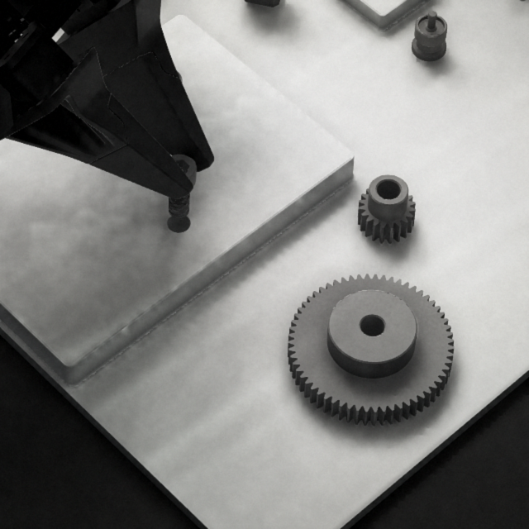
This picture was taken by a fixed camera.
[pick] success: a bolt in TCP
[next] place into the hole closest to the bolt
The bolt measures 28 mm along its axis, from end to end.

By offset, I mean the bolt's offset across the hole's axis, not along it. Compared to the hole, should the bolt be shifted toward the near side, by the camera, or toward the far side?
Toward the near side, 3.7 mm.
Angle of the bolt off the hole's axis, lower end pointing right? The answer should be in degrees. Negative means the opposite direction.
-2
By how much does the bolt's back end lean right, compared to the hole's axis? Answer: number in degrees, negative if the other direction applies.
2
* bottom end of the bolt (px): (178, 210)
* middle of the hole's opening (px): (178, 223)
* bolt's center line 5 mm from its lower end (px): (179, 203)
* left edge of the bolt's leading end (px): (168, 210)
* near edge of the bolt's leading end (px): (179, 219)
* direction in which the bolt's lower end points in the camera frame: [-0.04, 0.56, 0.83]
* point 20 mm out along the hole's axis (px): (177, 191)
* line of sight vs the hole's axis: 37 deg
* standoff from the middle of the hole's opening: 3.3 mm
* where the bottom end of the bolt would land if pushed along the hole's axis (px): (179, 215)
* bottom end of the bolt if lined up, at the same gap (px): (178, 218)
